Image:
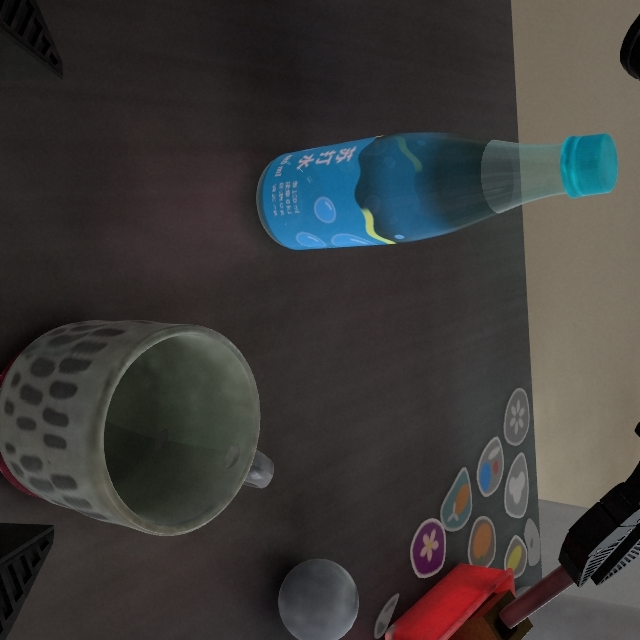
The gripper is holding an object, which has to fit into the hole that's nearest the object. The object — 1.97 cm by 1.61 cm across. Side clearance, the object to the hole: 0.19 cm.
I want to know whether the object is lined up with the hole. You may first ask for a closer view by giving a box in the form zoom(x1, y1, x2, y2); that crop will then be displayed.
zoom(490, 540, 590, 640)
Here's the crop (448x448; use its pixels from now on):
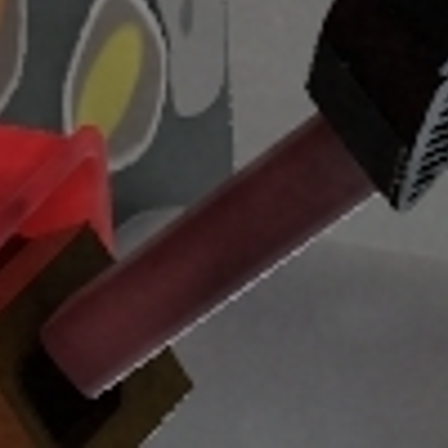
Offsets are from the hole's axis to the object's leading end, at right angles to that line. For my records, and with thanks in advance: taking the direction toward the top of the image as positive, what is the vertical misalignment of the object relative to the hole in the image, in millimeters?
+6.3 mm
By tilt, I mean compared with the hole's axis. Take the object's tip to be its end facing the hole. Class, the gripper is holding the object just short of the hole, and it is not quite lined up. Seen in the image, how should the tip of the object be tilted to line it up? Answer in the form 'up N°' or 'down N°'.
up 15.1°
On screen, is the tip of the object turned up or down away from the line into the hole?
down
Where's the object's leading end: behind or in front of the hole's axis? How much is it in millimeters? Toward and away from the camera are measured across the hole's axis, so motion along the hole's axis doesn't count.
behind, 2.2 mm
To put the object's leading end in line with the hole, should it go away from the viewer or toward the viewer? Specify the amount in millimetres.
toward, 2.2 mm
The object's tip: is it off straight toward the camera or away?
Toward, by 5.4°.
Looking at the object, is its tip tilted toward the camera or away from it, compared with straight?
toward
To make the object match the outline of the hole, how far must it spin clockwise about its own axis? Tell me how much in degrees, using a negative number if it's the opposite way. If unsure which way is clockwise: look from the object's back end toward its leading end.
-0.9
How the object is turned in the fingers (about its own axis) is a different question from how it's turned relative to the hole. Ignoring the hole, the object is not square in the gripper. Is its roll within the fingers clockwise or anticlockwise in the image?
Anticlockwise
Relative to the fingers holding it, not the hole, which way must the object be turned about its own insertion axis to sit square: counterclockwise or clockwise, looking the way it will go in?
Clockwise
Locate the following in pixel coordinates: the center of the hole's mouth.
(71, 384)
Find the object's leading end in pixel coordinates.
(82, 346)
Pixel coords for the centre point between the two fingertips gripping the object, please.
(399, 143)
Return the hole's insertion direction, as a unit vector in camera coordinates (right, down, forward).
[-0.49, 0.48, 0.73]
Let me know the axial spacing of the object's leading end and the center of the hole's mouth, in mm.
4.1 mm
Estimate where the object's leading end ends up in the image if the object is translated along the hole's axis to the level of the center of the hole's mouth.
(68, 350)
